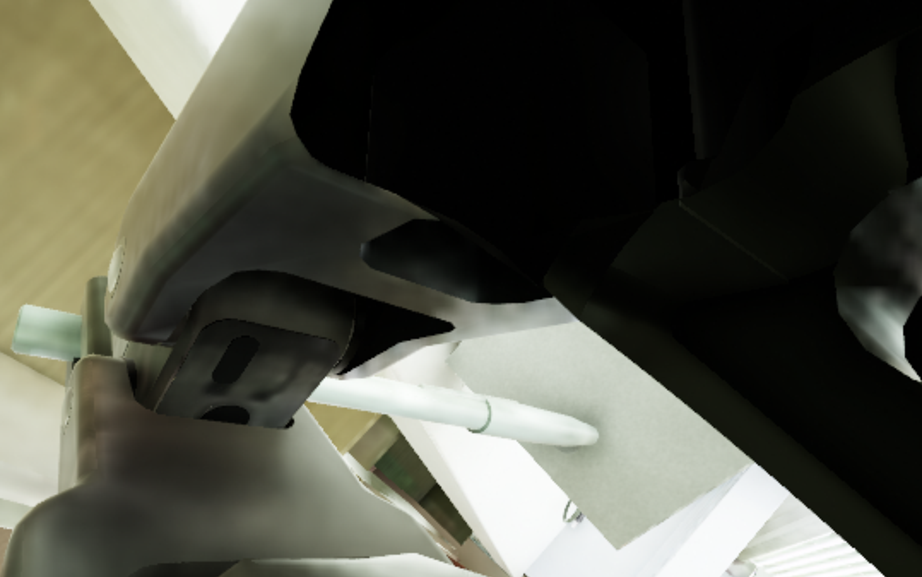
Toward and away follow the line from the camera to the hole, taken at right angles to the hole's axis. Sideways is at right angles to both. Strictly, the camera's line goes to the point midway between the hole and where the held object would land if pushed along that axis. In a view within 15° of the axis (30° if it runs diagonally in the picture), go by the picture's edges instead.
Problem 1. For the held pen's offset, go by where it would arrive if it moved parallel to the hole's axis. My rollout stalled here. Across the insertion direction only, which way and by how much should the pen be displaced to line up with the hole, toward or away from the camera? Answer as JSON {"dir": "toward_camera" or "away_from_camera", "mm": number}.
{"dir": "away_from_camera", "mm": 7.1}

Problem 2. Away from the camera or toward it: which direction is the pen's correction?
Away from the camera.

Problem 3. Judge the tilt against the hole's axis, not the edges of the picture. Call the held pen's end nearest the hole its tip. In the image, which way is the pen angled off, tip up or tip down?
Tip down

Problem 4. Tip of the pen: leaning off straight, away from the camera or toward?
Toward
